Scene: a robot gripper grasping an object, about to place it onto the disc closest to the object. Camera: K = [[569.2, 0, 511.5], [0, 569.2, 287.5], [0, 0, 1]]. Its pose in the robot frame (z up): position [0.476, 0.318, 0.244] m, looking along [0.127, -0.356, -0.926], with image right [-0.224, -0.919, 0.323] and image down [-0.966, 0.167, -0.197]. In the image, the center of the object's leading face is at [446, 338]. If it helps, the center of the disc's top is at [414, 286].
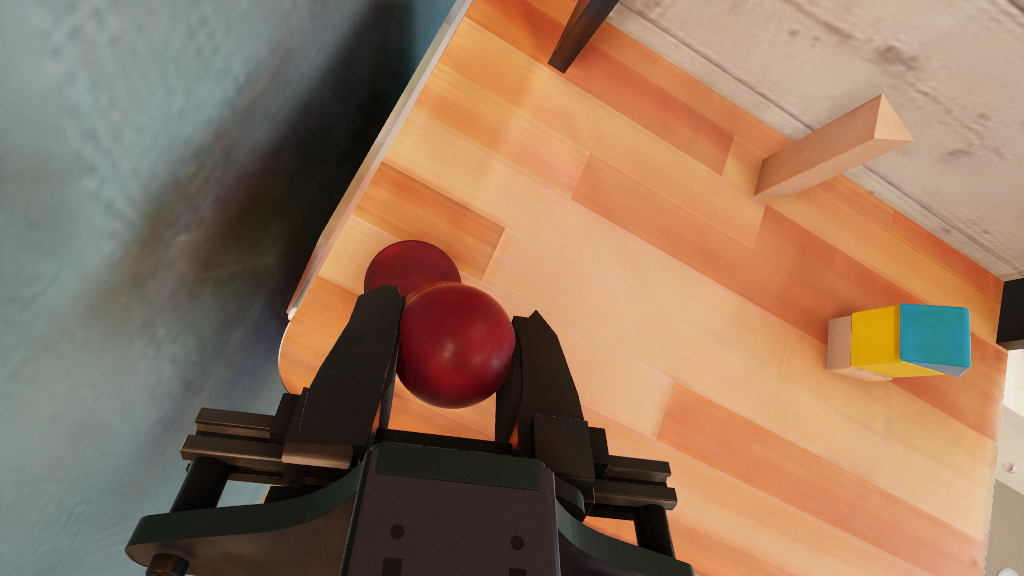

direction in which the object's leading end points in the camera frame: [-0.15, 0.05, 0.99]
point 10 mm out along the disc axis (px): [419, 281]

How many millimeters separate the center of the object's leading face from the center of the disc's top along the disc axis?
Hard to tell when looking along the axis: about 17 to 41 mm. A look from the side would settle it.
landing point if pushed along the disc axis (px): [427, 348]

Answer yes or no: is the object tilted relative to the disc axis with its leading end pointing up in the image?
yes

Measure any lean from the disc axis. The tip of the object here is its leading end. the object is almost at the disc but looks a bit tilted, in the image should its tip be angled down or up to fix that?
its tip should be angled down.

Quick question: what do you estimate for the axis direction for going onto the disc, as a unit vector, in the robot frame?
[0.00, 0.00, -1.00]

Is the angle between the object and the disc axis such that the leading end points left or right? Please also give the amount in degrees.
right, 10°

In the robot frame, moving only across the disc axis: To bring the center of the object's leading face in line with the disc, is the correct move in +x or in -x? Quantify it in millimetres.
+x, 25.4 mm

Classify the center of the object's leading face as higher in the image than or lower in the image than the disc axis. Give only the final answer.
lower

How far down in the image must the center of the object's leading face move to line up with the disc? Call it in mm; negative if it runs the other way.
-24.7

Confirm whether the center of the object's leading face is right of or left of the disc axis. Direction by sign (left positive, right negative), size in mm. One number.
-6.0

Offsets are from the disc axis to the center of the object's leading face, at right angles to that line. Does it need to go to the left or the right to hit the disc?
left
